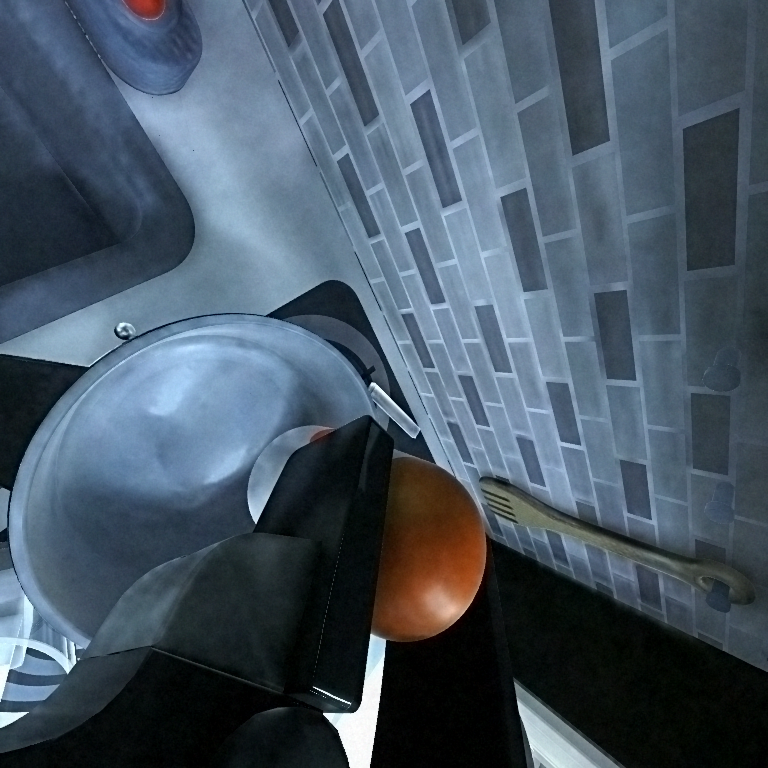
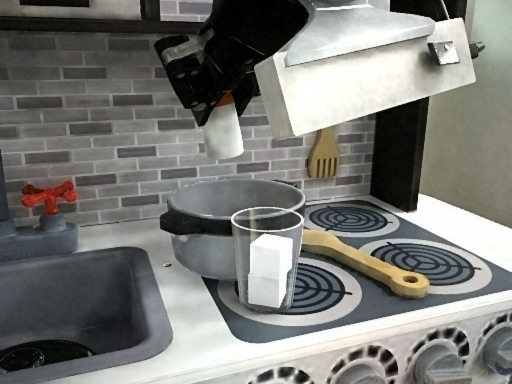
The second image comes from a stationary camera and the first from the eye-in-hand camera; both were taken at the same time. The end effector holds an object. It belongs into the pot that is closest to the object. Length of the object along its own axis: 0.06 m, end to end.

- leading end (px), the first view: (307, 483)
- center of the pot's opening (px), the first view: (254, 484)
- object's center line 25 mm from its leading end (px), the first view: (347, 507)
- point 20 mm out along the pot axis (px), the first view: (275, 503)
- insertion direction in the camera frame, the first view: [-0.64, -0.08, 0.77]
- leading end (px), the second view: (225, 154)
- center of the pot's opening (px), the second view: (236, 194)
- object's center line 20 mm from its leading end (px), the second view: (221, 132)
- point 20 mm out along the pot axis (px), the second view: (236, 173)
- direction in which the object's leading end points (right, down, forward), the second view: [0.12, 0.93, 0.35]
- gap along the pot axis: 36 mm
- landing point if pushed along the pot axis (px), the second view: (225, 193)
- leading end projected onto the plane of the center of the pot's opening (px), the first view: (261, 453)
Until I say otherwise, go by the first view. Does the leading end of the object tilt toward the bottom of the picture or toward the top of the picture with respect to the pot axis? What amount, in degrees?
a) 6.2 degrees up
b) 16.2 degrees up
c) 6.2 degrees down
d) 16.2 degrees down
c
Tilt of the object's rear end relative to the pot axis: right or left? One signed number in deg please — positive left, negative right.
5.8
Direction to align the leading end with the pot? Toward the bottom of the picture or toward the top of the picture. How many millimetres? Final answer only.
11 mm down
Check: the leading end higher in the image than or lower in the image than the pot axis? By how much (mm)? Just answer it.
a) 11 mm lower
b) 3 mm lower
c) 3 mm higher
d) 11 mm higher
d
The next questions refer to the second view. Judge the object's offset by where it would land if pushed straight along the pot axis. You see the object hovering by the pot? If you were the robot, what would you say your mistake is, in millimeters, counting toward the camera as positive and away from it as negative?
-6 mm
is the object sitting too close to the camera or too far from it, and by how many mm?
too far from the camera, 6 mm
